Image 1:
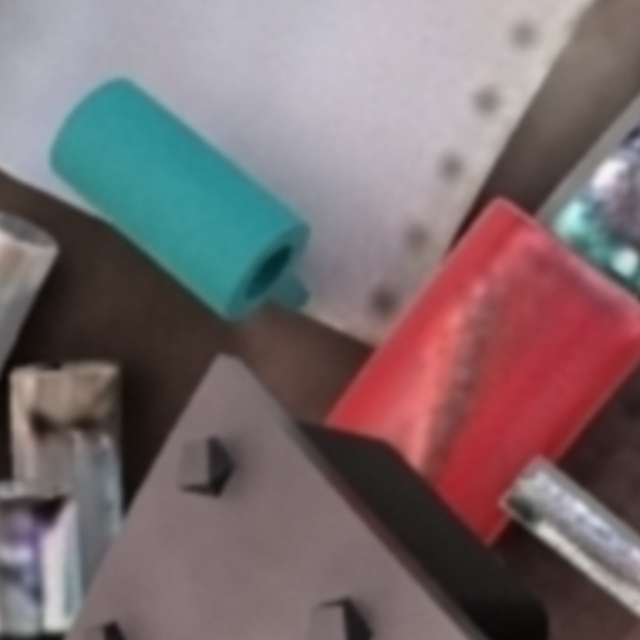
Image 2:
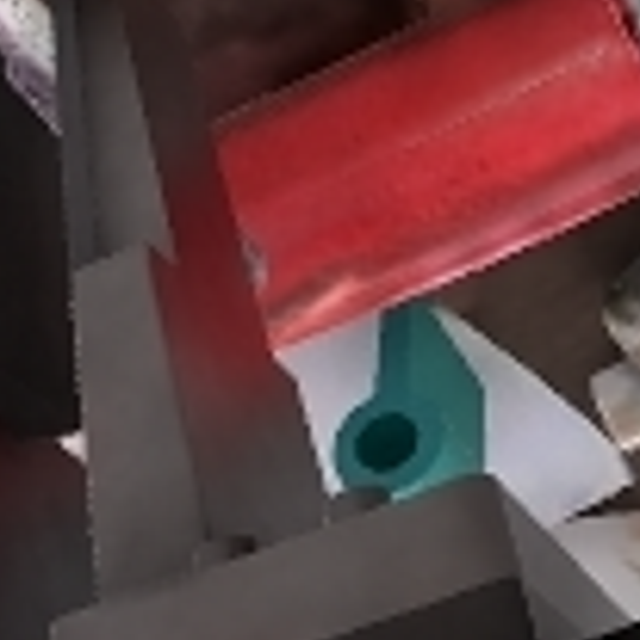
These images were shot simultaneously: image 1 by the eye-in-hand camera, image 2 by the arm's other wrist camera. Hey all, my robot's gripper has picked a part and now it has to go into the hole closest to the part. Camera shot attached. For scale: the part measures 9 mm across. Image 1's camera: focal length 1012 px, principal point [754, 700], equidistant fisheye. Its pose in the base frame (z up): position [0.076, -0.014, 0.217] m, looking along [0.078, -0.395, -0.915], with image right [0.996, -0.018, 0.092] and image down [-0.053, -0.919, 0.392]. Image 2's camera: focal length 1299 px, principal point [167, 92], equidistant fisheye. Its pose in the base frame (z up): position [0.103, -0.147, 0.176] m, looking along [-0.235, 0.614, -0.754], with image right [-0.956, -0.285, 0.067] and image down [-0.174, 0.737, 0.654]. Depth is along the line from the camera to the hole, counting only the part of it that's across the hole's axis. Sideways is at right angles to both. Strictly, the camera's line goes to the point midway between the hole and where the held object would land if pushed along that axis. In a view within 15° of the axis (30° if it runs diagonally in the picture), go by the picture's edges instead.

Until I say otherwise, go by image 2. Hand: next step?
Move the part 1 mm right and 2 mm away from the camera. Then push it straight in.
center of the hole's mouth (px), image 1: [268, 272]
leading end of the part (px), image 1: [518, 478]
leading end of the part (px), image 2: [236, 279]
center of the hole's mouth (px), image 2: [386, 442]
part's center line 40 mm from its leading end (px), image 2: [49, 59]
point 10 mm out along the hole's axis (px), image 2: [360, 411]
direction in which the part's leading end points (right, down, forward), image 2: [0.50, 0.64, 0.58]
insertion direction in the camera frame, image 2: [0.49, 0.64, 0.60]
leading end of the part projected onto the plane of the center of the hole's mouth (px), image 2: [385, 455]
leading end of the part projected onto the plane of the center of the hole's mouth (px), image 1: [265, 269]
